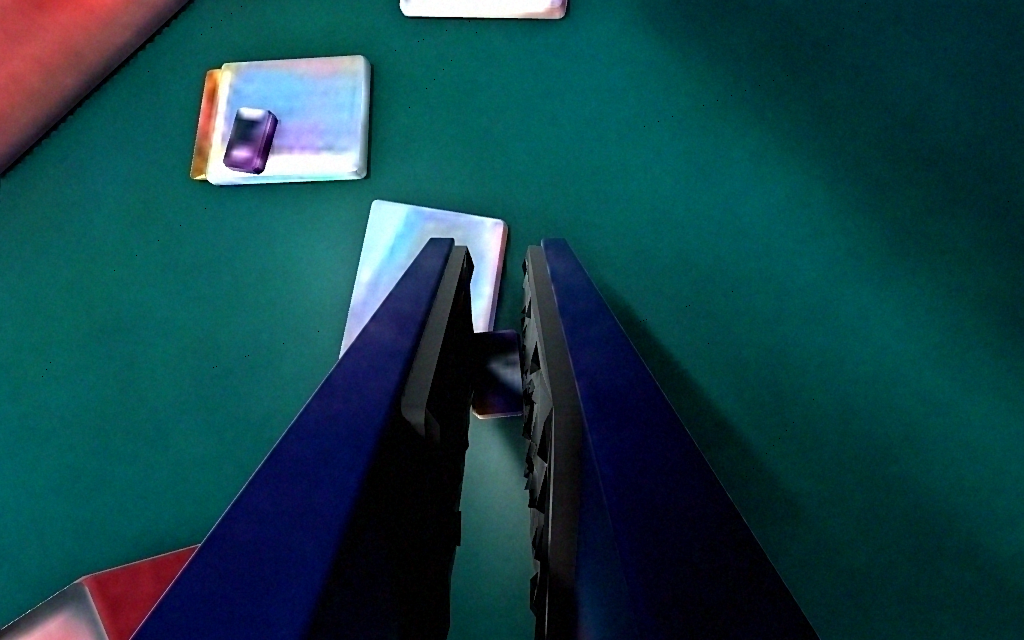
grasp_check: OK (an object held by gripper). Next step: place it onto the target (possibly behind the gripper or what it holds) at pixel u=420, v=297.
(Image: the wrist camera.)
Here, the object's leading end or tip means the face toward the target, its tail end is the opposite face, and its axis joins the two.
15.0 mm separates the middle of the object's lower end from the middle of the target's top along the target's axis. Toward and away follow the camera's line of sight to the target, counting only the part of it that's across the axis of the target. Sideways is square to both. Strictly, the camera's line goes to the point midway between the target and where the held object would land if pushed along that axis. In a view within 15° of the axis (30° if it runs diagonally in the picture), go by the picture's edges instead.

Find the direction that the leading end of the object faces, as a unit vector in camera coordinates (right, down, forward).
[-0.01, 0.20, 0.98]

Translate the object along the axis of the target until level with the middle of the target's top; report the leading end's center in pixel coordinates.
(512, 381)

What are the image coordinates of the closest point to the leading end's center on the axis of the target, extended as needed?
(392, 279)

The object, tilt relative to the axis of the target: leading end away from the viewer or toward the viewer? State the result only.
away

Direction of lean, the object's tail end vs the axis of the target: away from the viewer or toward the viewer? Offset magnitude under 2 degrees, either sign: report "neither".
toward

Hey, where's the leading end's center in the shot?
(496, 374)

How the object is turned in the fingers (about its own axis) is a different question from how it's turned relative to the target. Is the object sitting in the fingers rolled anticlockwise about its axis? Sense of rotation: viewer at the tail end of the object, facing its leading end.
yes

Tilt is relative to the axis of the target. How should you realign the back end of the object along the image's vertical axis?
Tilt it down

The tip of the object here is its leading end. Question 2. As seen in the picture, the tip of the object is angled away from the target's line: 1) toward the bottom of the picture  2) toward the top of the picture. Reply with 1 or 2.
1

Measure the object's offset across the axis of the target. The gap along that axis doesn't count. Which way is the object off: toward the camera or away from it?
Toward the camera, 24.1 mm.

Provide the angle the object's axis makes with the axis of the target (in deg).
10
